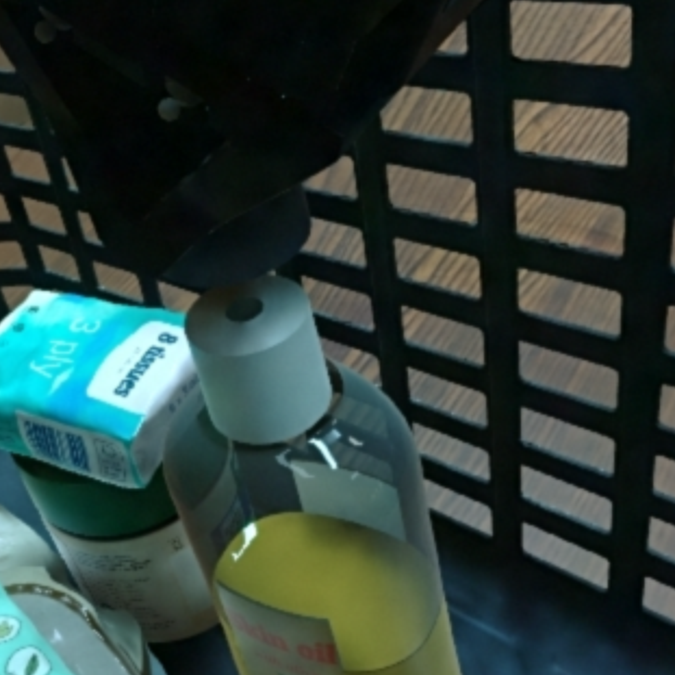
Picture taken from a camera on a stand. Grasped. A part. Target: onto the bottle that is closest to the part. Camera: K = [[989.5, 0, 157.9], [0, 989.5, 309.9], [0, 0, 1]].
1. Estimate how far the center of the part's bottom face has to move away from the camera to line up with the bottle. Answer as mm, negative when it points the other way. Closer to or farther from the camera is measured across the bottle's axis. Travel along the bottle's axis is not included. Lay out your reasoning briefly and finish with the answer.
Leading end at [231, 237], bottle at [244, 309]
Gap along the axis ≈ 14.4 mm
Pushed straight on, it lands at [247, 294]
Its miss has a component of 13.9 px farther from the camera
Scale that way ≈ 2.88 px/mm
Offset = 13.9 / 2.88 = 4.8 mm
=> -4.8
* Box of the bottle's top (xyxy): [183, 270, 307, 352]
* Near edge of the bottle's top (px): [255, 349]
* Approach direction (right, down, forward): [0.27, 0.77, 0.58]
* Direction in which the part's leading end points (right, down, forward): [0.27, 0.77, 0.57]
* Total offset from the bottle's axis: 5.0 mm
